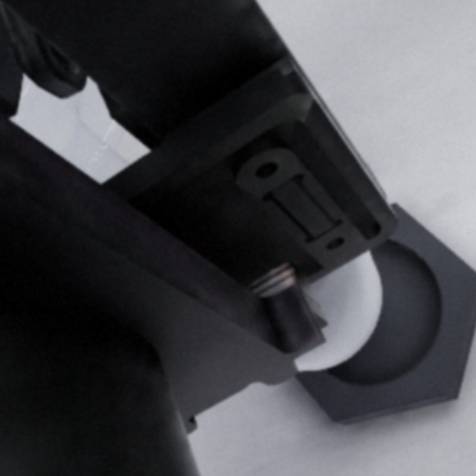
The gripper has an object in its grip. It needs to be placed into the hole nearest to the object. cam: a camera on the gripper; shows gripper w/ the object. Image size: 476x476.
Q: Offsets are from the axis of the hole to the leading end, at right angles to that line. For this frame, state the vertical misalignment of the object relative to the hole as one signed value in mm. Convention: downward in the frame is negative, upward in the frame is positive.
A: +2.8 mm
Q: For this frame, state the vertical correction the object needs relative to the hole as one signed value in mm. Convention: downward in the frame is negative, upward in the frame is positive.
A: -2.8 mm
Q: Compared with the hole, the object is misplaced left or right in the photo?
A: Left
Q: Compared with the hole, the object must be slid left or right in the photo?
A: Right
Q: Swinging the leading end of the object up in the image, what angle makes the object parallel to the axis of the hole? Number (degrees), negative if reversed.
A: 0
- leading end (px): [312, 299]
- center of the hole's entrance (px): [365, 308]
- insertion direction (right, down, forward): [0.47, 0.33, 0.82]
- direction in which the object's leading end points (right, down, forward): [0.46, 0.33, 0.82]
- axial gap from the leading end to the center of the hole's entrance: 16.3 mm
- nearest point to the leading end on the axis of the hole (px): [353, 300]
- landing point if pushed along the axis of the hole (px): [325, 307]
